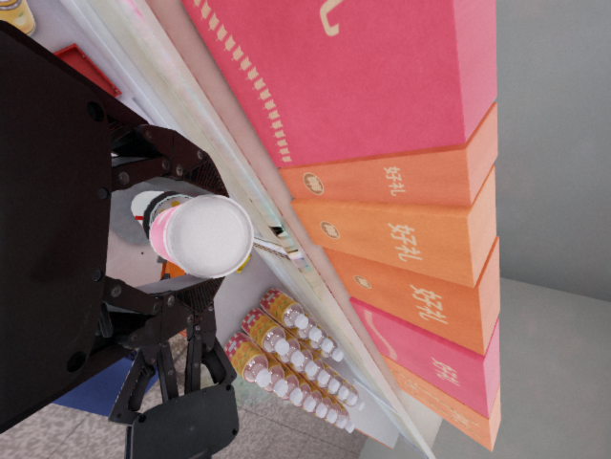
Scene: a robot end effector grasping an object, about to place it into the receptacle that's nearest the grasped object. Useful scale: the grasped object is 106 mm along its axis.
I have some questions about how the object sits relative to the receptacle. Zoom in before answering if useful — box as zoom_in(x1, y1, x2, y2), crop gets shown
zoom_in(110, 160, 260, 310)
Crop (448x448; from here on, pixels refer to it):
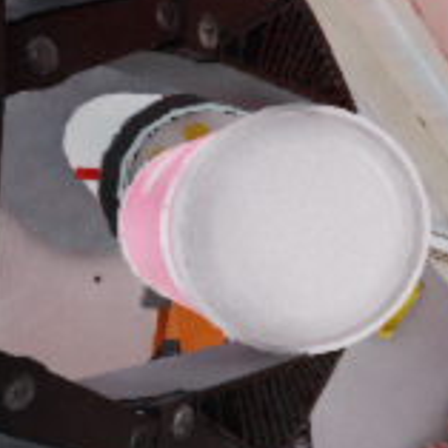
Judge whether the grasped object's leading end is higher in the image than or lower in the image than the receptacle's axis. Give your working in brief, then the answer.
Leading end at (217, 223), receptacle at (218, 187)
Gap along the axis ≈ 28.9 mm
Pushed straight in, it lands at (200, 212)
Its miss has a component of 22.4 px down in the image
Scale that way ≈ 2.48 px/mm
Offset = 22.4 / 2.48 = 9.0 mm
Answer: Lower
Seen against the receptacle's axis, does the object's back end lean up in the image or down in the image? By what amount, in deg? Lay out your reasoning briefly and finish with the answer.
Leading end at (217, 223)
50 mm back along its center line: (254, 225)
If it were straight, that would be at (255, 247)
The difference has a component of 21.9 px up in the image
At about 3.17 px/mm, that's 21.9 / 3.17 = 6.9 mm
Its back end leans asin(6.9 / 50) = 8° that way, so its leading end points down in the image
Answer: Up, 8°
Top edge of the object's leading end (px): (207, 139)
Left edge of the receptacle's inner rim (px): (119, 196)
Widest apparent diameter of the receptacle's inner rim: 182 px
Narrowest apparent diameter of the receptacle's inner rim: 162 px
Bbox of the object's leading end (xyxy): [117, 139, 303, 306]
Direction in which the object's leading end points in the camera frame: [-0.64, 0.00, 0.77]
